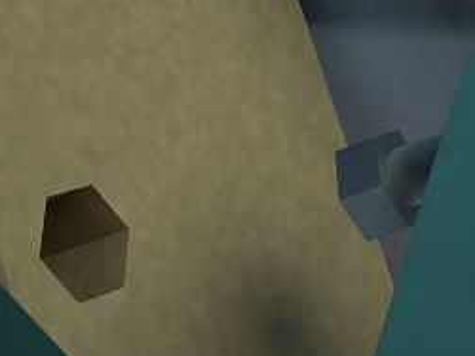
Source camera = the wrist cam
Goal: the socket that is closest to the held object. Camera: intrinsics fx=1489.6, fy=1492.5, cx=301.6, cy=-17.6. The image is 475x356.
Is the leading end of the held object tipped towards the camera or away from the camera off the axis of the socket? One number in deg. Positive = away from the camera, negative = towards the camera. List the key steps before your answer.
If it were straight, the held object would be seen about 51° from end-on
It's seen about 63° from end-on
Its tail end leans 63 - 51 = 12° away from the camera, so its leading end points towards the camera
Final answer: -12
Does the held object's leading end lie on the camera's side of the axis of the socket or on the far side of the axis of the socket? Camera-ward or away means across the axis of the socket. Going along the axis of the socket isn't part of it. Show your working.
Leading end at (362, 192), socket at (85, 242)
Gap along the axis ≈ 27.4 mm
Pushed straight in, it lands at (186, 249)
Its miss has a component of 94.2 px away from the camera
Scale that way ≈ 6.65 px/mm
Offset = 94.2 / 6.65 = 14.2 mm
Final answer: Far side
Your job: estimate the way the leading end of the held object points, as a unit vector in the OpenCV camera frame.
[-0.82, 0.37, 0.44]
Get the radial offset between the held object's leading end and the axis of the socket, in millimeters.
14.8
